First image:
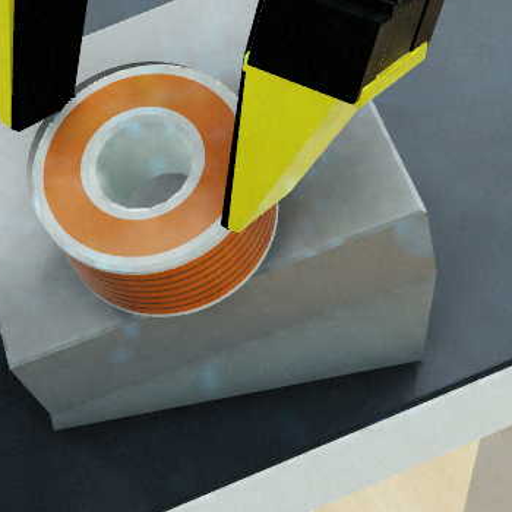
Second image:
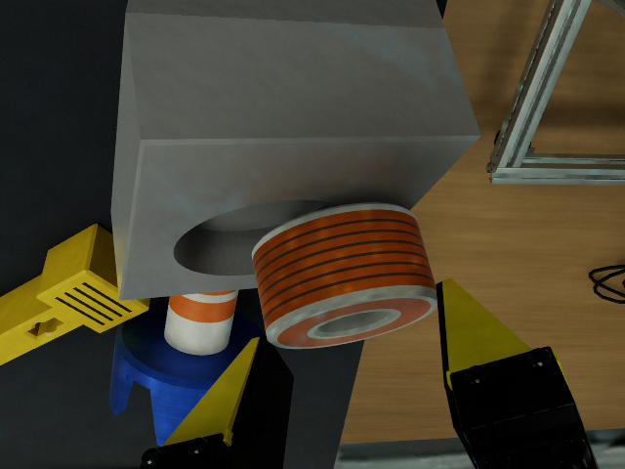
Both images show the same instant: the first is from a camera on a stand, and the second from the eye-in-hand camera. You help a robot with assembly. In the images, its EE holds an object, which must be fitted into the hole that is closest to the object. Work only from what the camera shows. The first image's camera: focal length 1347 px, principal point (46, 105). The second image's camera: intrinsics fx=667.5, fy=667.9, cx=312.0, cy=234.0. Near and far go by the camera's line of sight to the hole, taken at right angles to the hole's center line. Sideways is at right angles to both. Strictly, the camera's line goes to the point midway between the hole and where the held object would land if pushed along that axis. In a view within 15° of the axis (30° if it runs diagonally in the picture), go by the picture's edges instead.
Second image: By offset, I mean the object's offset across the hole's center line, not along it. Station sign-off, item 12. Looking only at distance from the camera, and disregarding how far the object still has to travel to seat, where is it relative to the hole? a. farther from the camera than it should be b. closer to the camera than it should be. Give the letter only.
a
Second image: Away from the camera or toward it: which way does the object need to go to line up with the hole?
toward
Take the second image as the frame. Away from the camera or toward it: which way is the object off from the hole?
away
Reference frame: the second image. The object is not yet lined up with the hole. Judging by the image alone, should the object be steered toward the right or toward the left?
Toward the left
